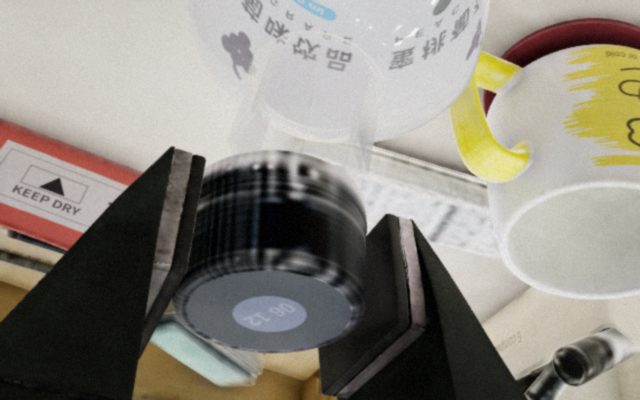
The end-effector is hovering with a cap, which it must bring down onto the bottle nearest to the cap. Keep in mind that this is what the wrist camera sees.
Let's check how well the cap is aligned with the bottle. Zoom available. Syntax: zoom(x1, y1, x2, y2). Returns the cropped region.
zoom(30, 50, 380, 400)
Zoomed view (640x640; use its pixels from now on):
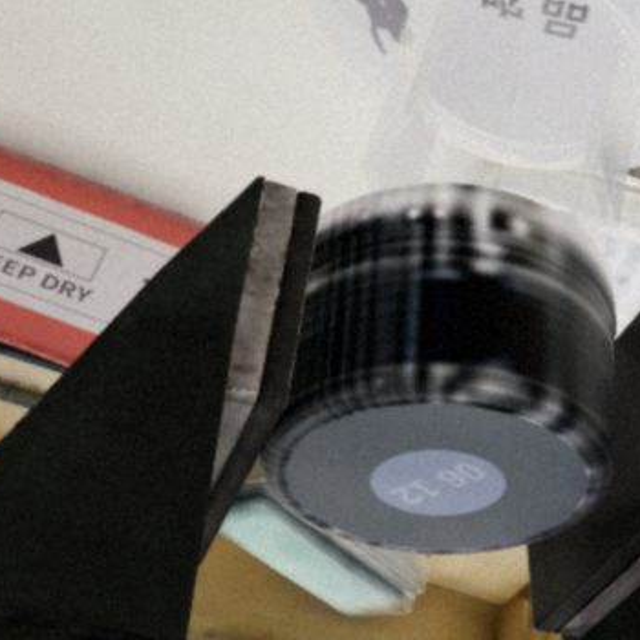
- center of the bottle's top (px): (488, 197)
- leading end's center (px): (446, 293)
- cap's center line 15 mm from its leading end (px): (439, 430)
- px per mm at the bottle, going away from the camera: 6.7
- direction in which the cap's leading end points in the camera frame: [-0.01, -0.78, 0.62]
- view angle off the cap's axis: 53°
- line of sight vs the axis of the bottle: 48°
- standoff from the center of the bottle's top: 11.5 mm
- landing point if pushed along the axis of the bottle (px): (470, 206)
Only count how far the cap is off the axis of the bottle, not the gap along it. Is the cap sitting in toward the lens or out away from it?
out
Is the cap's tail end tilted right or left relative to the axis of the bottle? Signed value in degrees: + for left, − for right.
-10
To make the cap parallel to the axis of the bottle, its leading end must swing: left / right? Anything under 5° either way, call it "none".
right
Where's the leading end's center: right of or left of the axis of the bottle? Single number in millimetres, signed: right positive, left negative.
-1.4
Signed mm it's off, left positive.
1.4 mm
